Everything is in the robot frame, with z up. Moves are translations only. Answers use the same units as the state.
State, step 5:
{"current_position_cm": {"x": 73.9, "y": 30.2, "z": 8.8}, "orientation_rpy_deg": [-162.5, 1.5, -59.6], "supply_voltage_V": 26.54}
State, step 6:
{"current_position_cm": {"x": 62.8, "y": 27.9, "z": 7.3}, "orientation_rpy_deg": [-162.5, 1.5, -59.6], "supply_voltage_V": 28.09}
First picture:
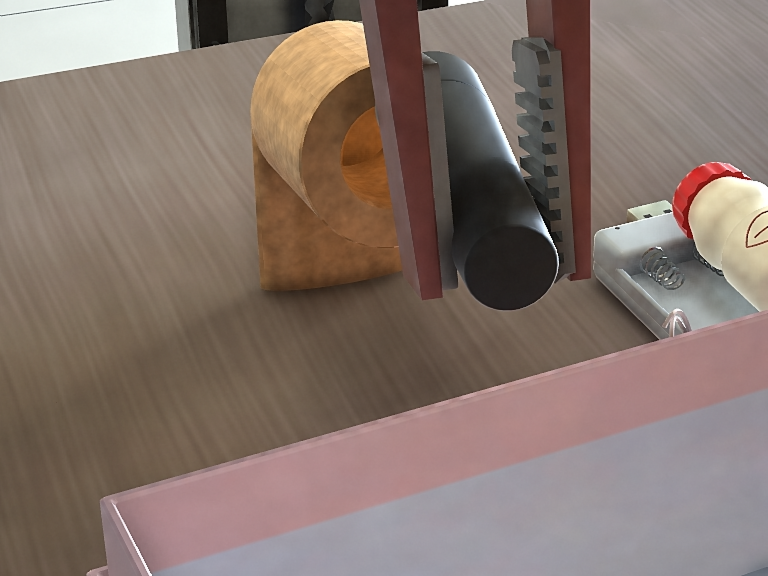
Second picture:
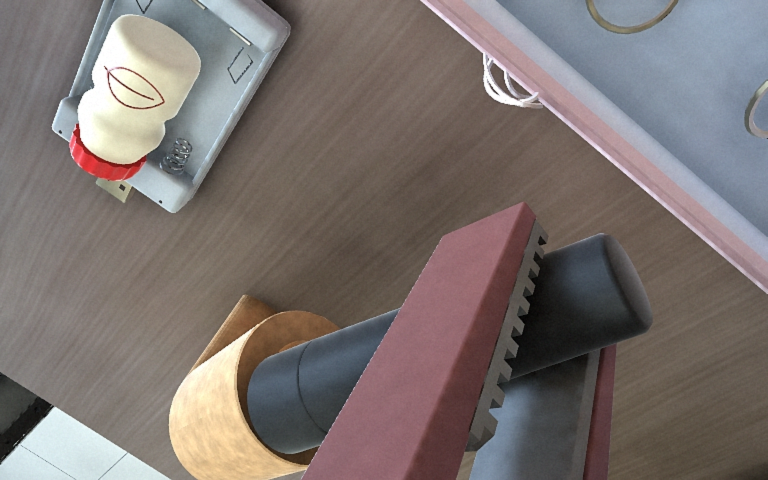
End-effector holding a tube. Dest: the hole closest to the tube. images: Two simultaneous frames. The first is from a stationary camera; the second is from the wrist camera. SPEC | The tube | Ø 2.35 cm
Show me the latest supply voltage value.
28.09 V

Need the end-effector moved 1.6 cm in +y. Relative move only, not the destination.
{"x": 0.0, "y": 1.6, "z": 0.0}
